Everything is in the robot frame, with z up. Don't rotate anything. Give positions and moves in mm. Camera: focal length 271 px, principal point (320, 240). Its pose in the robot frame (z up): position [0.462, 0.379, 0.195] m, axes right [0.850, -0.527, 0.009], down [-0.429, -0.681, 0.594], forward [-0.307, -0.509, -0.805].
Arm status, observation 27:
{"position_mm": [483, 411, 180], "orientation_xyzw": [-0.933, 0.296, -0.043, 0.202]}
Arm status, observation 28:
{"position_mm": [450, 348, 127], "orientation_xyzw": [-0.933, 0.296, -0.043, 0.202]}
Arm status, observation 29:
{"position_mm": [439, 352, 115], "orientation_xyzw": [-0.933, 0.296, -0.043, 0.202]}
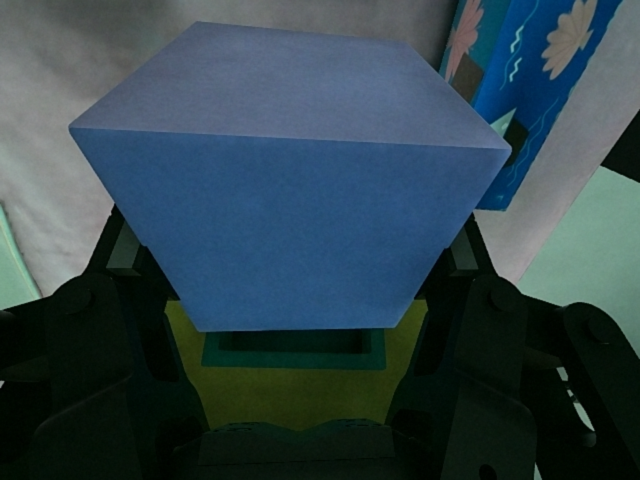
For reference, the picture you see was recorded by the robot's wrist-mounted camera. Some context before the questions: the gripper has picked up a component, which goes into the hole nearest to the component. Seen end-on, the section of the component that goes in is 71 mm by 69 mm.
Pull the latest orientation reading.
[-0.933, 0.296, -0.043, 0.202]
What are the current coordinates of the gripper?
[439, 352, 115]
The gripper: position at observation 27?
[483, 411, 180]
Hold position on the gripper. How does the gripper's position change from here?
[0, 0, 0]
